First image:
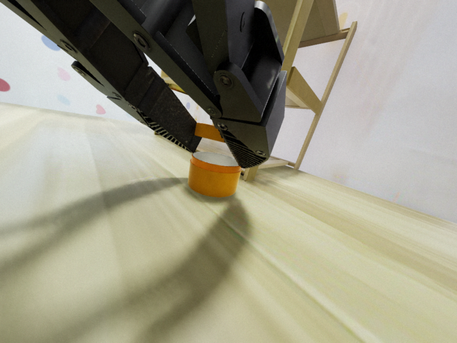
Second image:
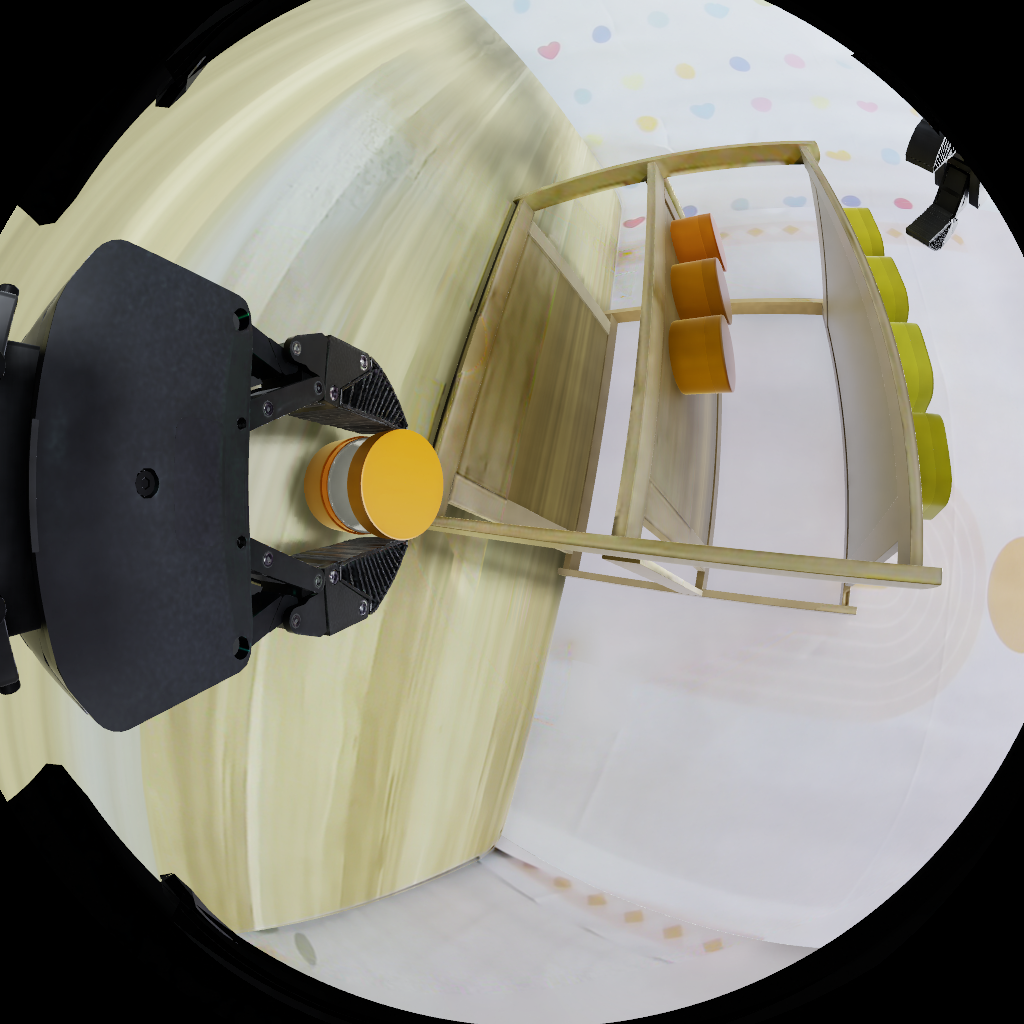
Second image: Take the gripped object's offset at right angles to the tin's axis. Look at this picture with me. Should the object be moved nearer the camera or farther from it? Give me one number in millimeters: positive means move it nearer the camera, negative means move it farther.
+2.1 mm
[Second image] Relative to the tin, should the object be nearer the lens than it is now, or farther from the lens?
Nearer
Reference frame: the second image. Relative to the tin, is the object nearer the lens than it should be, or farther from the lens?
Farther
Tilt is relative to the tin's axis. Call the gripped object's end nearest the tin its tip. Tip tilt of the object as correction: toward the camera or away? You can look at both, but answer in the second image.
As correction, the tip should be tilted 5.6° away from the camera.
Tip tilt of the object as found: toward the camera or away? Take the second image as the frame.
As found, the tip is tilted 5.6° toward the camera.
